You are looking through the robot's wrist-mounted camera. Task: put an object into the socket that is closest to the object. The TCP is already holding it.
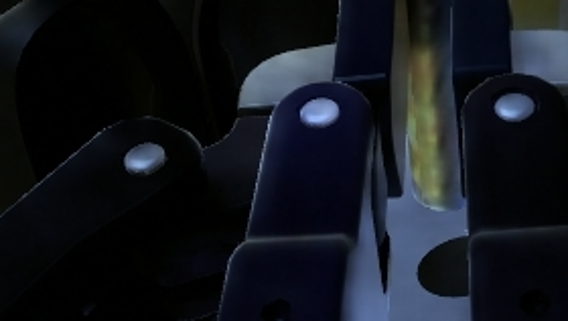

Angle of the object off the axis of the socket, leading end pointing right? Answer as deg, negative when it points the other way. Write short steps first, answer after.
Leading end at [447, 192]
30 mm back along its center line: [435, 37]
If it were straight, that would be at [411, 29]
The difference has a component of 21.6 px right
At about 6.69 px/mm, that's 21.6 / 6.69 = 3.2 mm
Its rear end leans asin(3.2 / 30) = 6° that way, so its leading end points left
=> -6
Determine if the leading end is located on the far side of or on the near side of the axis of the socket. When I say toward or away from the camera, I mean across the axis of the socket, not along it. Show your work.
Leading end at [447, 192], socket at [463, 265]
Gap along the axis ≈ 16.9 mm
Pushed straight in, it lands at [465, 275]
Its miss has a component of 10.3 px to the near side
Scale that way ≈ 3.75 px/mm
Offset = 10.3 / 3.75 = 2.7 mm
=> near side
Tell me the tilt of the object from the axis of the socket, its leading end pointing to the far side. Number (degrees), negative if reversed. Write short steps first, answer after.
If it were straight, the object would be seen about 56° from end-on
It's seen about 49° from end-on
Its rear end leans 56 - 49 = 7° to the near side, so its leading end points to the far side
=> 7
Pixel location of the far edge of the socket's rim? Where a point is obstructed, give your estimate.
[457, 237]
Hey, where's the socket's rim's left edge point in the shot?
[416, 276]
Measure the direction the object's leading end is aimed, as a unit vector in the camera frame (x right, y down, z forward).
[0.04, 0.86, 0.52]
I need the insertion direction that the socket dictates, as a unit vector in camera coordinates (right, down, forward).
[0.17, 0.89, 0.42]
